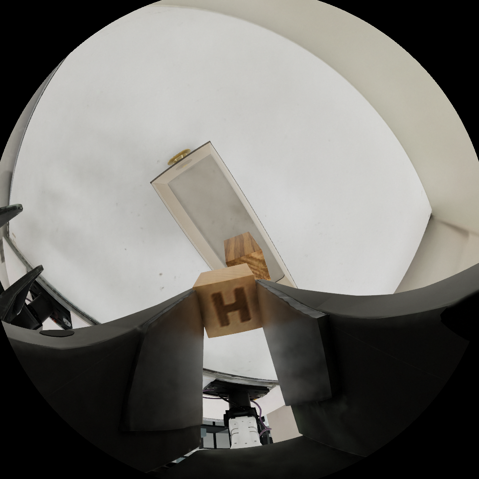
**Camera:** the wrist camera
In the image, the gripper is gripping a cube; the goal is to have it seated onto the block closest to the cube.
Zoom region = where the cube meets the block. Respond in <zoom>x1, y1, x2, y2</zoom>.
<zoom>150, 200, 290, 340</zoom>
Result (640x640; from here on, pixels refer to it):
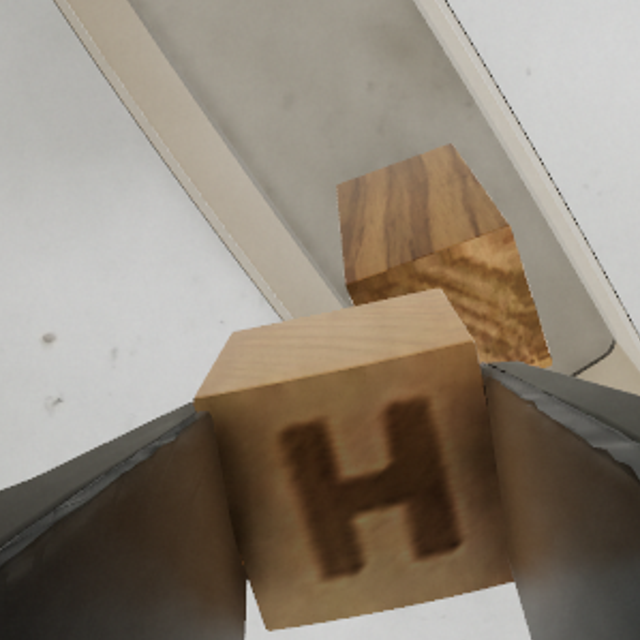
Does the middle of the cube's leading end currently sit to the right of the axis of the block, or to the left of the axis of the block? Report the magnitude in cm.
1.7 cm left
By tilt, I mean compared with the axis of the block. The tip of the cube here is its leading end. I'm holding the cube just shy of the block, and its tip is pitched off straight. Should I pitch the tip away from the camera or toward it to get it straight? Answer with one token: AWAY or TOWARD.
TOWARD
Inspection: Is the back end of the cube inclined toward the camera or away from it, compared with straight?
The back end is inclined 14° toward the camera.
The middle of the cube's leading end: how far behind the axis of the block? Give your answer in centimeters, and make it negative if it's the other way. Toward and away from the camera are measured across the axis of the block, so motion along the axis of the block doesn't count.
-0.5
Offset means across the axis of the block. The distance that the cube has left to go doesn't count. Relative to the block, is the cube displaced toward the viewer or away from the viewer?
Toward the viewer
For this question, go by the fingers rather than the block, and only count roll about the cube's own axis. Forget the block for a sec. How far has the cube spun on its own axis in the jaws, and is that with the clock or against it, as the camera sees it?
6 degrees against the clock
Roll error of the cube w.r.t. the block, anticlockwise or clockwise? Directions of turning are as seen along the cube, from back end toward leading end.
Clockwise
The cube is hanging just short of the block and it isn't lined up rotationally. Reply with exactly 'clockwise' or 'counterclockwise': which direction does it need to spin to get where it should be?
counterclockwise
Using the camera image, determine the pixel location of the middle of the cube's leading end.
(358, 409)
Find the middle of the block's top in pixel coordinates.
(454, 328)
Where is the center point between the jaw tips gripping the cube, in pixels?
(347, 367)
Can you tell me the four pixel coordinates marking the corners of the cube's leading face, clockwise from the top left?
(230, 331), (440, 286), (480, 478), (282, 520)
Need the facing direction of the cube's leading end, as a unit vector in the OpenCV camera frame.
[-0.08, -0.05, 1.00]
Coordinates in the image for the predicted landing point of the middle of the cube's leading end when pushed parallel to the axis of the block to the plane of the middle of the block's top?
(350, 328)
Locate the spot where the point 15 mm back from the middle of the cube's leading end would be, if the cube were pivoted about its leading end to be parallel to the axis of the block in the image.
(365, 473)
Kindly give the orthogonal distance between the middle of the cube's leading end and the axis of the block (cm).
1.8
